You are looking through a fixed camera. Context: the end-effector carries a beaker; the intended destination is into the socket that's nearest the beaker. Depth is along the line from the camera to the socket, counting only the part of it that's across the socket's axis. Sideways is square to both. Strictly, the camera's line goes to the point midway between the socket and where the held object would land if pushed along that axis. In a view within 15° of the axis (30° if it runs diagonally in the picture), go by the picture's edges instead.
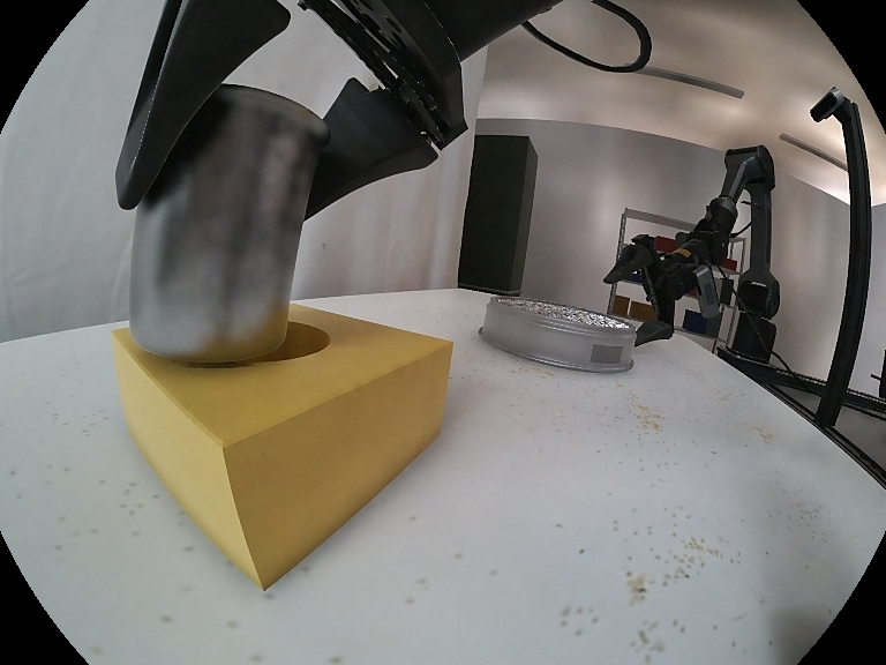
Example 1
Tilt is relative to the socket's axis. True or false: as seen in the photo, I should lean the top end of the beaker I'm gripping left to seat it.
True
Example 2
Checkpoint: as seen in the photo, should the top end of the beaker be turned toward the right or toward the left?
left
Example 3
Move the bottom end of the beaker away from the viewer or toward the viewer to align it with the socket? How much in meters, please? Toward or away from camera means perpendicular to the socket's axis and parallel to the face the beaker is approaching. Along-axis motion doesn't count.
0.0093 m away
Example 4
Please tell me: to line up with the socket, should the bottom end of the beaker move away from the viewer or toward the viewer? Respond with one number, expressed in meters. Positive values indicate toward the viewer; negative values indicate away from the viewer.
-0.0093
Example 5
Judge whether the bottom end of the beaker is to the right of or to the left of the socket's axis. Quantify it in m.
0.0203 m left
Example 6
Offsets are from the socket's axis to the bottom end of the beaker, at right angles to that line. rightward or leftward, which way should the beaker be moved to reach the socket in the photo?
rightward
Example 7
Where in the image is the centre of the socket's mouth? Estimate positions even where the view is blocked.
[256, 336]
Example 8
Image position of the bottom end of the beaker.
[207, 337]
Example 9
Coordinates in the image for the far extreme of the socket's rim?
[251, 319]
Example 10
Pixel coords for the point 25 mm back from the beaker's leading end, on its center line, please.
[212, 270]
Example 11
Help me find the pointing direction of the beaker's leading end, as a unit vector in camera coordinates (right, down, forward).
[-0.19, 0.97, 0.18]
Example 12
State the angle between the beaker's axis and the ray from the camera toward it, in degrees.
74
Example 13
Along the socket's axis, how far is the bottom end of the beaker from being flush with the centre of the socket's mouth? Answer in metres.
0.0026 m
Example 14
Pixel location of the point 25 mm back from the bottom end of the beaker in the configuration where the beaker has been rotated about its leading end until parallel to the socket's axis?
[207, 270]
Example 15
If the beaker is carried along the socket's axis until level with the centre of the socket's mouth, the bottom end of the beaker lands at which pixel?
[208, 344]
